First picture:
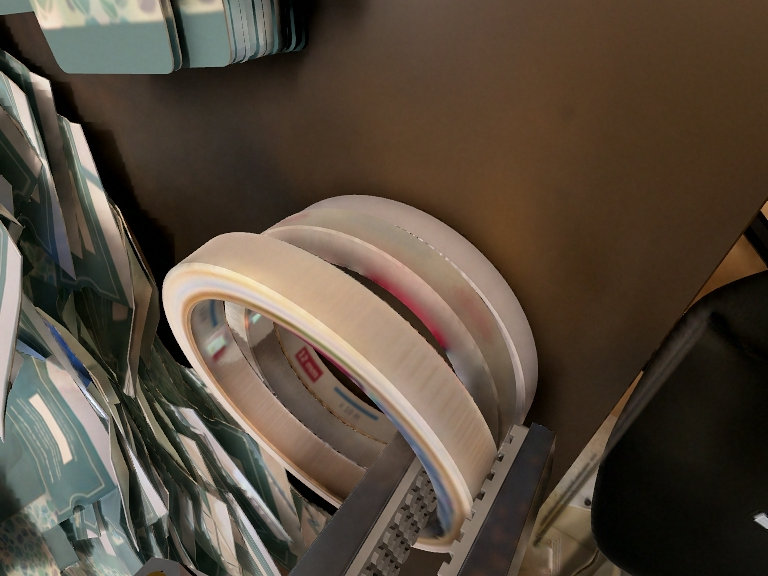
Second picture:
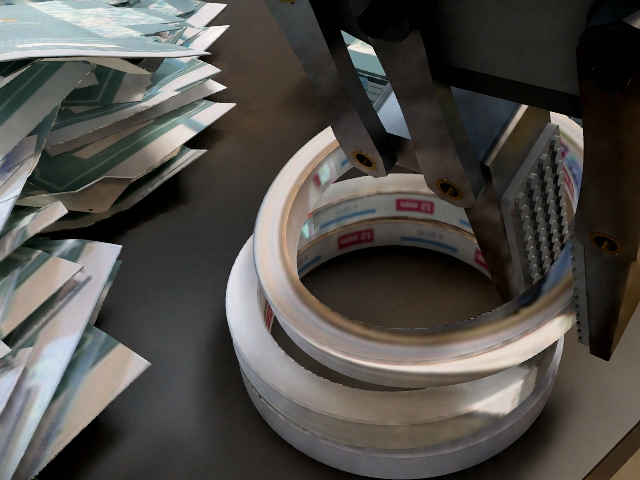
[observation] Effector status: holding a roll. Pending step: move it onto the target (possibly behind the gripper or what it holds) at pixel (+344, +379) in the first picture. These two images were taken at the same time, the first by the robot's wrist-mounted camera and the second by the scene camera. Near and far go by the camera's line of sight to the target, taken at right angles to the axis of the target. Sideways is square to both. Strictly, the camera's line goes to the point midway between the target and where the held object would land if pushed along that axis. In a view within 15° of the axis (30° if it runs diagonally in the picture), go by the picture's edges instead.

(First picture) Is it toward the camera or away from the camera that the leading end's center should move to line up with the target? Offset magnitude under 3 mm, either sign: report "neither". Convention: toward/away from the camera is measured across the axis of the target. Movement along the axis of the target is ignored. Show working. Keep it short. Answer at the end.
The first picture: leading end at [333, 387], target at [344, 379]
The second picture: leading end at [430, 233], target at [393, 277]
Let g be the gap along the axis, d the offset away from the first picture's camera, and s the offset to the right in the first picture
s ≈ -0.7 mm
In the first picture it looks 3.6 mm out along the axis: 0.83 g + 0.56 d = 3.6
In the second picture it looks 10.2 mm across the axis (right is positive): -0.92 d + 0.4 s = 10.2
Solving: g = 12.0 mm, d = -11.4 mm
Final answer: Away

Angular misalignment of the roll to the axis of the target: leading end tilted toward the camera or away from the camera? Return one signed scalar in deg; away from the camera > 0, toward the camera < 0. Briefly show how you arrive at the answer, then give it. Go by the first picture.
Leading end at [333, 387]
10 mm back along its center line: [307, 417]
If it were straight, that would be at [308, 414]
The difference has a component of 4.0 px away from the camera
At about 2.07 px/mm, that's 4.0 / 2.07 = 1.9 mm
Its back end leans asin(1.9 / 10) = 11° that way, so its leading end points toward the camera
Final answer: -11
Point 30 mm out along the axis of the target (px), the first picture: [275, 454]
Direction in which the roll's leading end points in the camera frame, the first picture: [0.56, -0.61, 0.55]
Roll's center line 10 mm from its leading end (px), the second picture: [425, 209]
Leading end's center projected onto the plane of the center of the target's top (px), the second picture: [428, 264]
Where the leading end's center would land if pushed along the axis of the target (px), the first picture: [359, 359]

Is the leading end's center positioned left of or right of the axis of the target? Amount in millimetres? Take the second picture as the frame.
Right, 10.0 mm

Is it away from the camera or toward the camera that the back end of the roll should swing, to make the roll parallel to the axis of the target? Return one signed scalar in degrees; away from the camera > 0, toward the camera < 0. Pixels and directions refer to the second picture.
6

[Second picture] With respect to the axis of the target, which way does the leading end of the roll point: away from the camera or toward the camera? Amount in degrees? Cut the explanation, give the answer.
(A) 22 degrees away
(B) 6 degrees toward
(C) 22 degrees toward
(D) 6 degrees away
D
